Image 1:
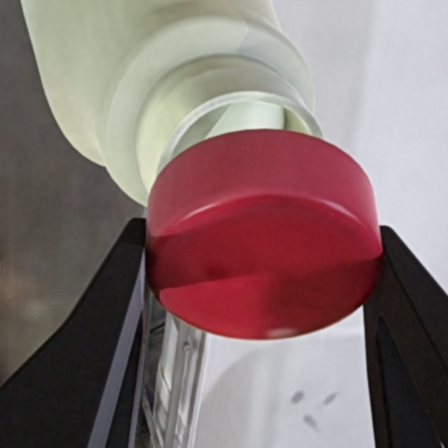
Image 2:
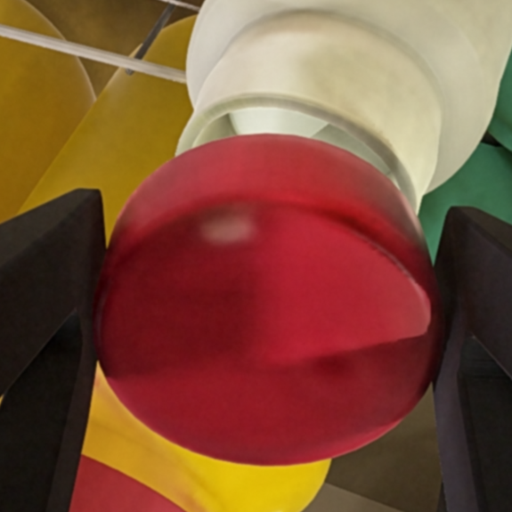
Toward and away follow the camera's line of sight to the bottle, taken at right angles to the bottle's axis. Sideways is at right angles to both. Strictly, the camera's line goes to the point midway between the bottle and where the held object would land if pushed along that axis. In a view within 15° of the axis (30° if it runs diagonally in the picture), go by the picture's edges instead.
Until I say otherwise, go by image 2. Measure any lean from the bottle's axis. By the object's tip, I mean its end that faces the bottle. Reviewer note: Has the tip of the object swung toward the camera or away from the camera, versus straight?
The tip has swung 20° away from the camera.
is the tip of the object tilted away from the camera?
yes
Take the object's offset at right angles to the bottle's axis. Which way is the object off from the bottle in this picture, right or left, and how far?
Right, 0.9 mm
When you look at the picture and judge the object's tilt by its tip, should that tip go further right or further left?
The tip should go further right.
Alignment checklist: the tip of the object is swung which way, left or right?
left
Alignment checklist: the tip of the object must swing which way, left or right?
right
